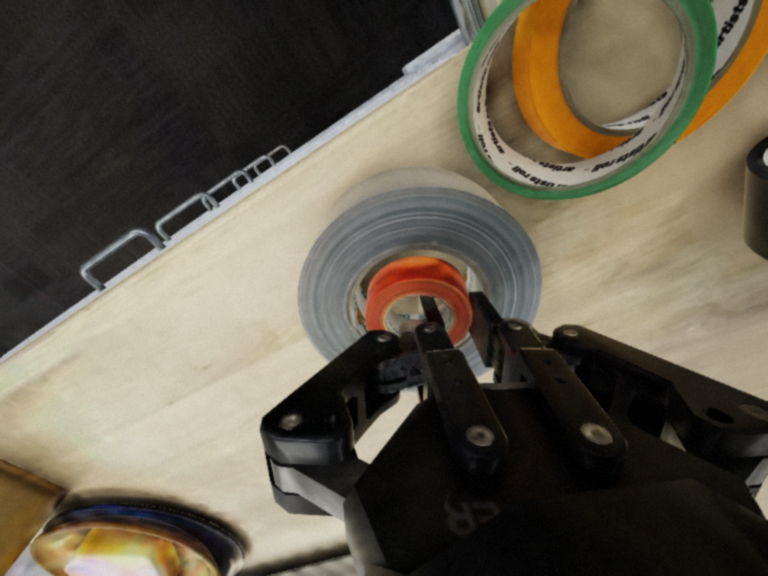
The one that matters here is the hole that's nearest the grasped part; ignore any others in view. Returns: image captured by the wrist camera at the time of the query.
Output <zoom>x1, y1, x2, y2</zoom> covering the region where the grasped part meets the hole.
<zoom>290, 120, 580, 410</zoom>
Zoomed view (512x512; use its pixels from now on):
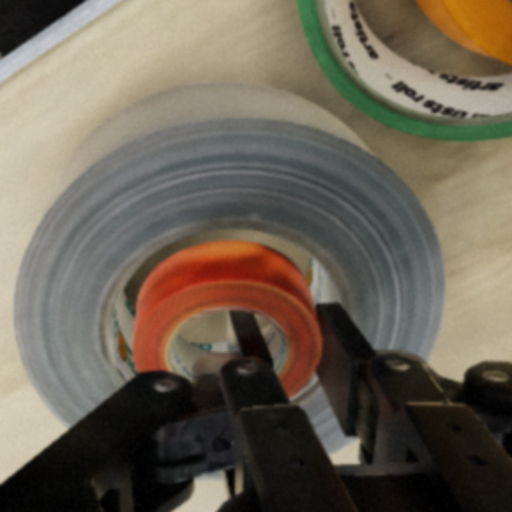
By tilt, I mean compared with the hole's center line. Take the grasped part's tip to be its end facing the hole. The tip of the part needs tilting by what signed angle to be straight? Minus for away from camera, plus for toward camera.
-5°
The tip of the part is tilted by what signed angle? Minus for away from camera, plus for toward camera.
+5°
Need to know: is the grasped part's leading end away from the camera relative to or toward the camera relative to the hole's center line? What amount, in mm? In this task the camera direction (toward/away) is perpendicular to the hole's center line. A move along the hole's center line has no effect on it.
11 mm toward
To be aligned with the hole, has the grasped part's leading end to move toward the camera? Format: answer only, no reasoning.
no
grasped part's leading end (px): (223, 313)
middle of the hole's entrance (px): (225, 334)
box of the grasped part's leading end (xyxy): [136, 239, 311, 374]
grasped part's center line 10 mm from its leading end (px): (226, 334)
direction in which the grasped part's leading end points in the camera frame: [0.00, -0.61, 0.79]
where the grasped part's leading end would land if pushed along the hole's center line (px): (222, 305)
